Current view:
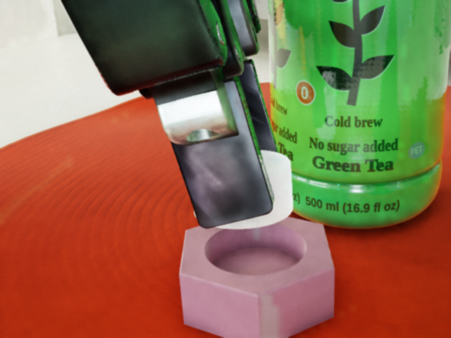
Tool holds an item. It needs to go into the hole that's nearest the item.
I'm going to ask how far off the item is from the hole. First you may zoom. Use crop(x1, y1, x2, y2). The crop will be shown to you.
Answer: crop(170, 98, 410, 338)
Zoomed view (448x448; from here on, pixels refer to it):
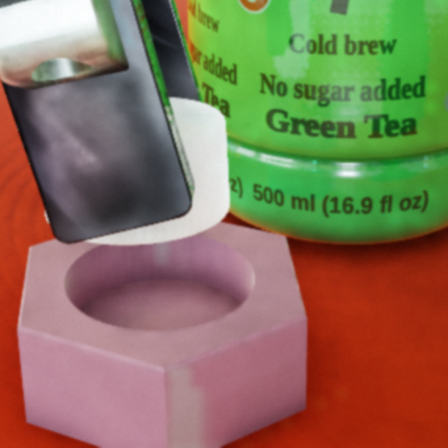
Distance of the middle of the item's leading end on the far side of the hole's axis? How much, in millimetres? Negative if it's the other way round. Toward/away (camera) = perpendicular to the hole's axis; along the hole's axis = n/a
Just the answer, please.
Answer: 1
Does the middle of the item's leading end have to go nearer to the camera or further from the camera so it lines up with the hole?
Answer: Nearer
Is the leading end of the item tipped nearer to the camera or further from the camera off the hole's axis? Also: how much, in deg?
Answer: 7° nearer
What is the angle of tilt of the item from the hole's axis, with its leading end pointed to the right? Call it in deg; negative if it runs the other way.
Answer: 1
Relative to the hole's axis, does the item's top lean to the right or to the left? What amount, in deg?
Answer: 1° left
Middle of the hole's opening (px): [159, 278]
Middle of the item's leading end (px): [137, 212]
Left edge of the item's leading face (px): [45, 218]
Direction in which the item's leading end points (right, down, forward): [0.07, 0.96, 0.28]
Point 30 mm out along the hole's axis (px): [151, 114]
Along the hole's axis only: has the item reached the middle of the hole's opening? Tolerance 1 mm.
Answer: No
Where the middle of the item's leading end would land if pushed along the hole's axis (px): [140, 276]
